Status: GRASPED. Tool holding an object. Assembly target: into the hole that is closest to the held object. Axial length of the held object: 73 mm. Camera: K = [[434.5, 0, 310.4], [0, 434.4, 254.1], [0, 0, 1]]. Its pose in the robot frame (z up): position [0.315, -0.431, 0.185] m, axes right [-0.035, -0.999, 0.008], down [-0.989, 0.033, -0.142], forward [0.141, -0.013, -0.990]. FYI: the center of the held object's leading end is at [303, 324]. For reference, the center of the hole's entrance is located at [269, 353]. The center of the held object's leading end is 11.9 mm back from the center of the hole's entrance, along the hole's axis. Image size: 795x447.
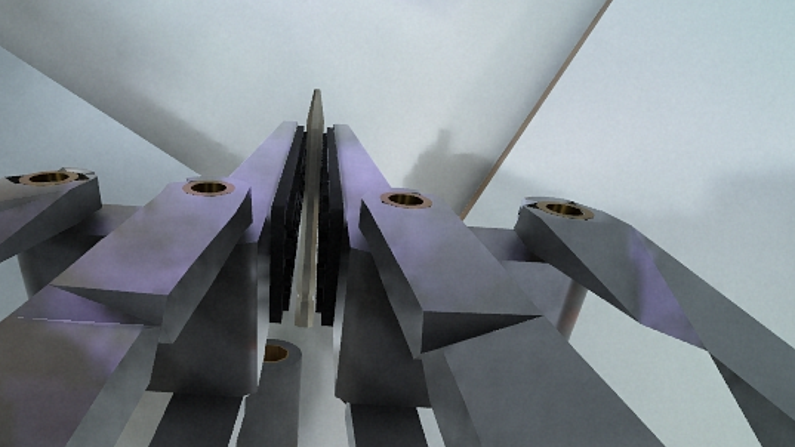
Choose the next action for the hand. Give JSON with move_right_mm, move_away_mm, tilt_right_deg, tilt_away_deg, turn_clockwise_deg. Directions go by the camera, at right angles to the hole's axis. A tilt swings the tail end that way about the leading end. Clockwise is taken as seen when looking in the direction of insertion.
{"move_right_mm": -10.8, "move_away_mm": 2.3, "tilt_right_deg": 0, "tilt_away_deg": -4, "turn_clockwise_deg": 0}

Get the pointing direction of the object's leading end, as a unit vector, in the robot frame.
[-0.94, 0.09, -0.32]

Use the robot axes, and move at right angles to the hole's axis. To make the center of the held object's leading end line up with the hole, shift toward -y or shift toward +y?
+y

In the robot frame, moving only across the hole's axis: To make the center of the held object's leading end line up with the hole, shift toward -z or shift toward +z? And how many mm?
1.6 mm -z

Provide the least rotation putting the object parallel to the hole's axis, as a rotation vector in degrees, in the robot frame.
[0, -4, 0]

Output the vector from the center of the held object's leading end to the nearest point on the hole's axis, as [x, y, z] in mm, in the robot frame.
[1.7, 10.8, -1.6]
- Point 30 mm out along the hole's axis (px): [272, 268]
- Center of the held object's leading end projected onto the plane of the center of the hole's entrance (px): [302, 357]
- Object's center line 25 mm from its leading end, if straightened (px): [307, 250]
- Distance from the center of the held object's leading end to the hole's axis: 11.0 mm
